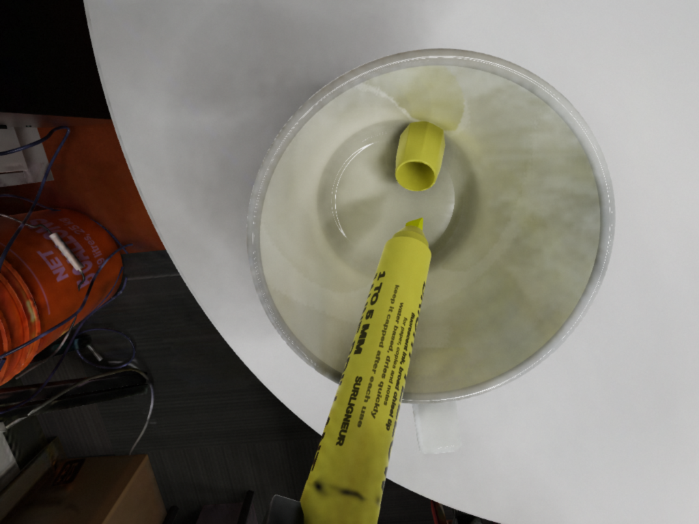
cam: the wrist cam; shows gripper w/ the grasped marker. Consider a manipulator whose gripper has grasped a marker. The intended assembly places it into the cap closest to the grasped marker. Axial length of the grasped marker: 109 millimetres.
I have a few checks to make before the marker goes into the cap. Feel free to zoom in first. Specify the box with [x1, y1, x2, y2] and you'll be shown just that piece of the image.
[330, 120, 530, 320]
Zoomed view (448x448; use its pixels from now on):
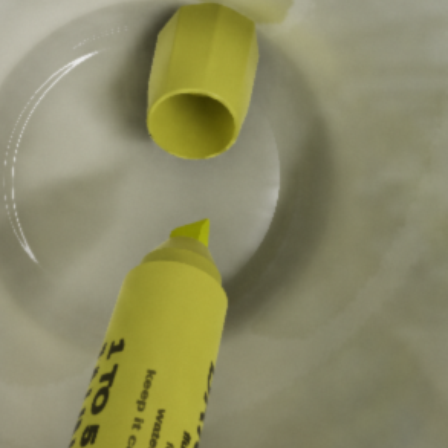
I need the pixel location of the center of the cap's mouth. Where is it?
(192, 126)
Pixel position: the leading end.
(197, 220)
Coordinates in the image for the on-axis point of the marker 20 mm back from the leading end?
(171, 317)
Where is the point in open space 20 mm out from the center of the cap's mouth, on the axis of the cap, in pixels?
(175, 209)
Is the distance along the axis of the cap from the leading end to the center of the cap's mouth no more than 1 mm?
no
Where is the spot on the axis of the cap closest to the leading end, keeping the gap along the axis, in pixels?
(174, 215)
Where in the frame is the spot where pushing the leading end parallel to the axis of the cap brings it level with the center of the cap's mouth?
(213, 131)
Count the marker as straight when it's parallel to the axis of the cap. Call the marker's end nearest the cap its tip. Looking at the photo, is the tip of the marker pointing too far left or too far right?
It's pointing too far right.
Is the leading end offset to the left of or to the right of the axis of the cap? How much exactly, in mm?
3.7 mm right
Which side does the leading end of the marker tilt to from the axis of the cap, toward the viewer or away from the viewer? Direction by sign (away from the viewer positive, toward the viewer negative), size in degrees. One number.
0.9
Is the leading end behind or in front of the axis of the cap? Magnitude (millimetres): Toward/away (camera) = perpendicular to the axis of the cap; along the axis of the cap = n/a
0.4 mm behind
